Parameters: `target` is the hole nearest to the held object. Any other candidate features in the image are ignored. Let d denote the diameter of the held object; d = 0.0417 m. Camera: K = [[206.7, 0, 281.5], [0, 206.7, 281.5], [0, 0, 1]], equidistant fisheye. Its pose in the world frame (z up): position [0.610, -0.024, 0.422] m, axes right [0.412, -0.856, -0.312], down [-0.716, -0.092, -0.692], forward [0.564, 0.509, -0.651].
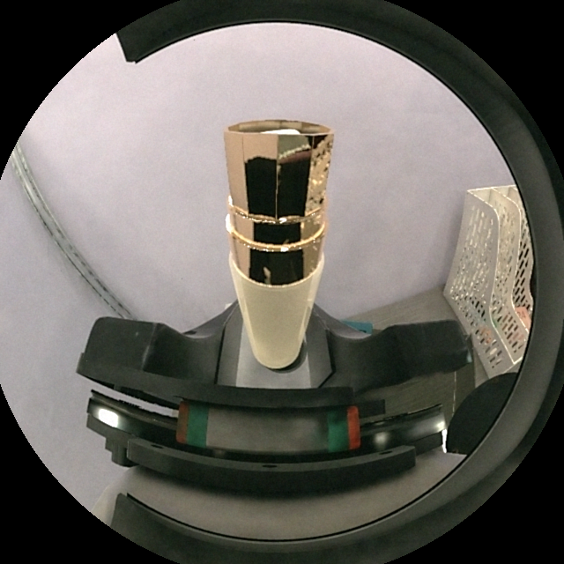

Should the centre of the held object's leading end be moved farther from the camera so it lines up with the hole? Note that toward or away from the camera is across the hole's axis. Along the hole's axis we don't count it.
yes

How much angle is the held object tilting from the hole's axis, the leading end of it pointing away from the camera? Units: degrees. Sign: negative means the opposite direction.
-1

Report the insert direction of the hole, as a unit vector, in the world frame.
[0.00, 0.37, -0.93]

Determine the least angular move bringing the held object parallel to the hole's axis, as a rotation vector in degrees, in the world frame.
[0, -1, 0]

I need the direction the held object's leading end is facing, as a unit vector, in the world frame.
[-0.01, 0.37, -0.93]

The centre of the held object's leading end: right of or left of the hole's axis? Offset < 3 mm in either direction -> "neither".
left

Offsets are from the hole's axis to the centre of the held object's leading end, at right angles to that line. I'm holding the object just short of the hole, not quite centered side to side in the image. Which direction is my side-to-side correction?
Rightward.

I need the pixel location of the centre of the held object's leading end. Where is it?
[275, 346]

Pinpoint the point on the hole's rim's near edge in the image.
[281, 370]

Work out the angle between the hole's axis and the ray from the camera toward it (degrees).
19

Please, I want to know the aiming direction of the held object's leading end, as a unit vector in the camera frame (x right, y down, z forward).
[-0.03, 0.62, 0.78]

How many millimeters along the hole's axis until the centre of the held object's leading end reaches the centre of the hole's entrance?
Unclear at this size: probably 9 to 30 mm. A closer look would settle it.

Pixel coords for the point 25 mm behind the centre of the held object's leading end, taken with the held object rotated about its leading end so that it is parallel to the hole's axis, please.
[275, 335]

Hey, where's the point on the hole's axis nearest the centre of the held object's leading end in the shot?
[283, 342]
